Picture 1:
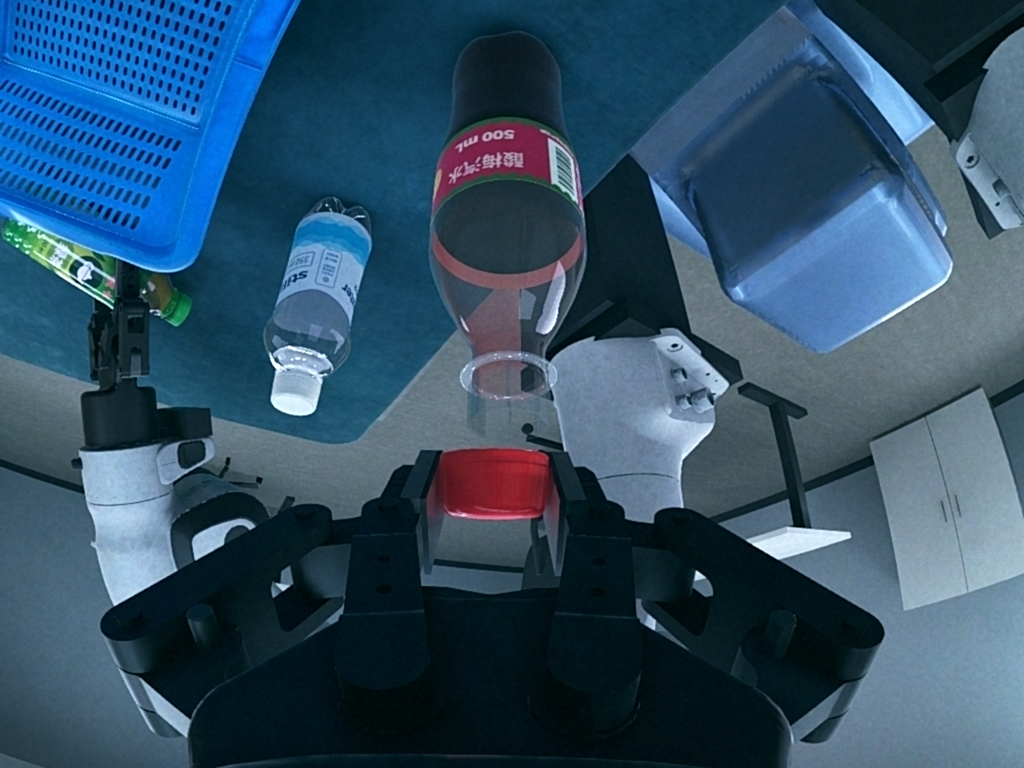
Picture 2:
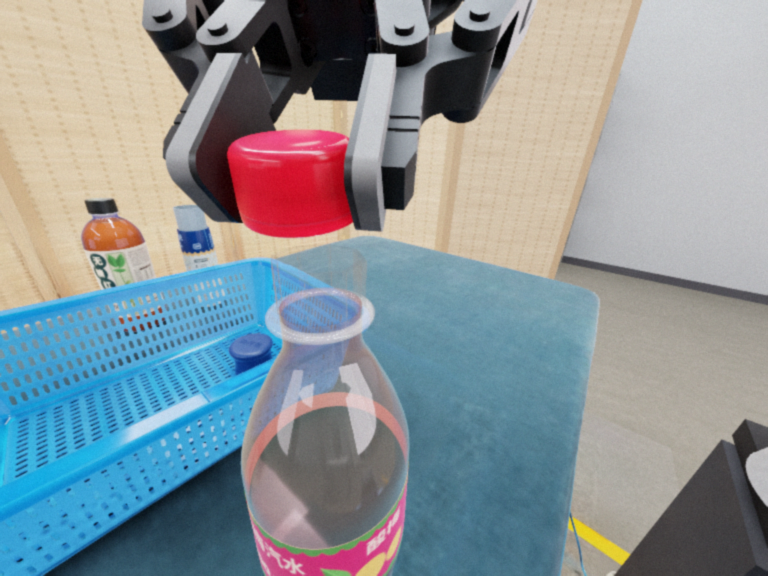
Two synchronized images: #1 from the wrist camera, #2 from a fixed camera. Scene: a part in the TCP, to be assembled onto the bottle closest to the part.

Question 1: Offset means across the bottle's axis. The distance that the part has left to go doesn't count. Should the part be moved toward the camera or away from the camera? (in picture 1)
away from the camera
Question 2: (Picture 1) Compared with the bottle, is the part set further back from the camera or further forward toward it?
Further forward
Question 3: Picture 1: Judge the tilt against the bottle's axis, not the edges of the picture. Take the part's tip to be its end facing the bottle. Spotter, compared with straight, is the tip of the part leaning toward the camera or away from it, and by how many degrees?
Toward the camera, 13°
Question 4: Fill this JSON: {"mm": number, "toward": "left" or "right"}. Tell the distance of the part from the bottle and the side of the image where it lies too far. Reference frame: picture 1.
{"mm": 4.6, "toward": "left"}
